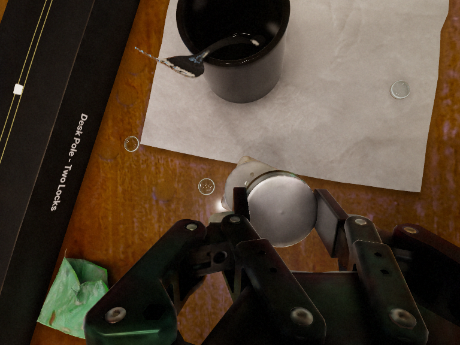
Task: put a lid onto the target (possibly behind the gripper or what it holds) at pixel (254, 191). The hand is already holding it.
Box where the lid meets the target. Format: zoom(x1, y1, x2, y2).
zoom(170, 90, 370, 290)
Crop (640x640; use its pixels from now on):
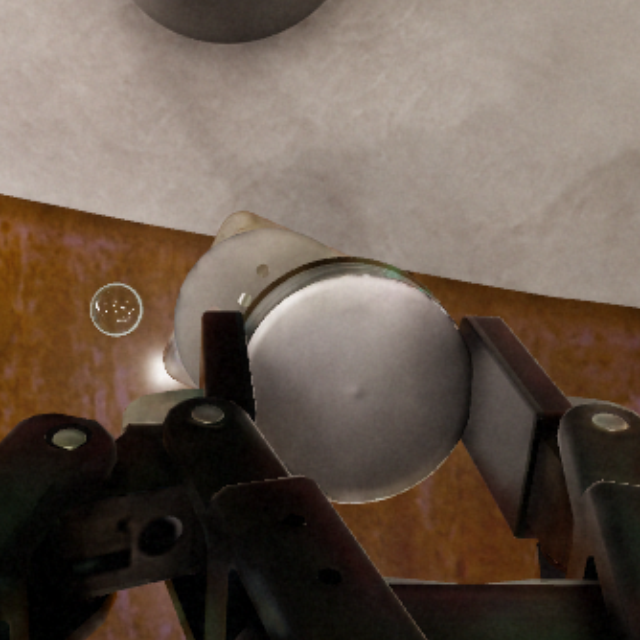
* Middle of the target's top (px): [268, 323]
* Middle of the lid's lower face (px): [342, 371]
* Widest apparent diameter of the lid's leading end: 235 px
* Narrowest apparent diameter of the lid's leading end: 223 px
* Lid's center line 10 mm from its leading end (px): [353, 387]
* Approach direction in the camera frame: [0.12, 0.06, 0.99]
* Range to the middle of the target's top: 19.5 cm
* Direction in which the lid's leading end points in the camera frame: [-0.02, -0.17, 0.99]
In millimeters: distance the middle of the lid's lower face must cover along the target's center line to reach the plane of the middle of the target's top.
Can't tell exactly when looking along the axis: roughly 3 to 24 mm. A side view would help.
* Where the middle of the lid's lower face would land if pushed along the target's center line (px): [339, 366]
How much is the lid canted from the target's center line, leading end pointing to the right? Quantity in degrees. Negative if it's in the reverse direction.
-8
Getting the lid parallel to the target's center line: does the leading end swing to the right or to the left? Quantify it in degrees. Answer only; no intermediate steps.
8° right
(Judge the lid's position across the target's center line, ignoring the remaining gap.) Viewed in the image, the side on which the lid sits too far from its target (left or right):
Right
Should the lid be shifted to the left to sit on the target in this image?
Yes
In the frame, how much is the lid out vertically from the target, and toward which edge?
9 mm, toward the bottom edge
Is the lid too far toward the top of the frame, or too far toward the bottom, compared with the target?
Too far toward the bottom
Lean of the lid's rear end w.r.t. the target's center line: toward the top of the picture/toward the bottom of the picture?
Down
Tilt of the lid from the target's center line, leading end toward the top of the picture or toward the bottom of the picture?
Up
